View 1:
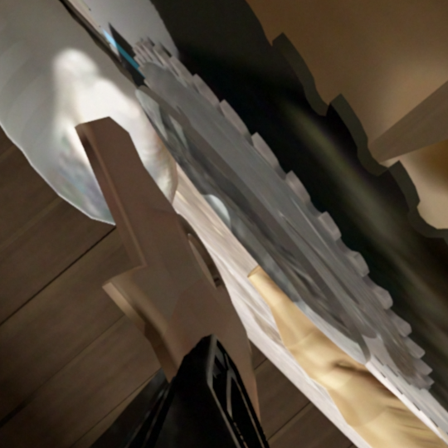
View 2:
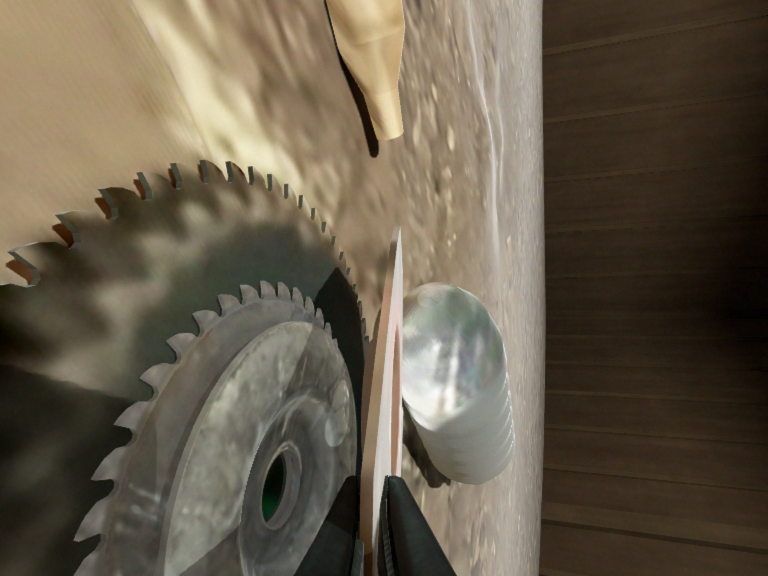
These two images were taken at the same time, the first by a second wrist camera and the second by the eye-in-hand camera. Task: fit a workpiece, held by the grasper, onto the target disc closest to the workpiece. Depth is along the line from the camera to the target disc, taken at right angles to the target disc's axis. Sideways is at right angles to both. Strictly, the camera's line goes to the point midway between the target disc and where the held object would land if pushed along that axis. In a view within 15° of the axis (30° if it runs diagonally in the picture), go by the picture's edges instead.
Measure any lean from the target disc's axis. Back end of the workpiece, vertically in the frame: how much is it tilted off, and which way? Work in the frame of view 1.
11°, up

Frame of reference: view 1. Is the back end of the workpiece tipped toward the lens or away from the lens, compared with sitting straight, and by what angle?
Away from the lens, 8°

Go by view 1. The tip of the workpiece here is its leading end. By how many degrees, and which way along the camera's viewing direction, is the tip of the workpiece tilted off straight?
8° toward the camera

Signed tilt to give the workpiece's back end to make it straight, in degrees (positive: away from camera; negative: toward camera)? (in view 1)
-8°

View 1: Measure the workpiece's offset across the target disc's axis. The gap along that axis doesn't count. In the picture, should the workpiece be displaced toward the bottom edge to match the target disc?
Yes

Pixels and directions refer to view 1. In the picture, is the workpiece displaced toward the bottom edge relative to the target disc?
No

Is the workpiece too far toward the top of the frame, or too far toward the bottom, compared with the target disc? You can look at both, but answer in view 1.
Too far toward the top

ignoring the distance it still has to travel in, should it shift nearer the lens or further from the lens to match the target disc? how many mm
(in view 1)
nearer the lens, 27.8 mm

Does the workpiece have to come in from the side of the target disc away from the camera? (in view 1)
Yes

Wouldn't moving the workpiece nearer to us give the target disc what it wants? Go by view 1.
Yes
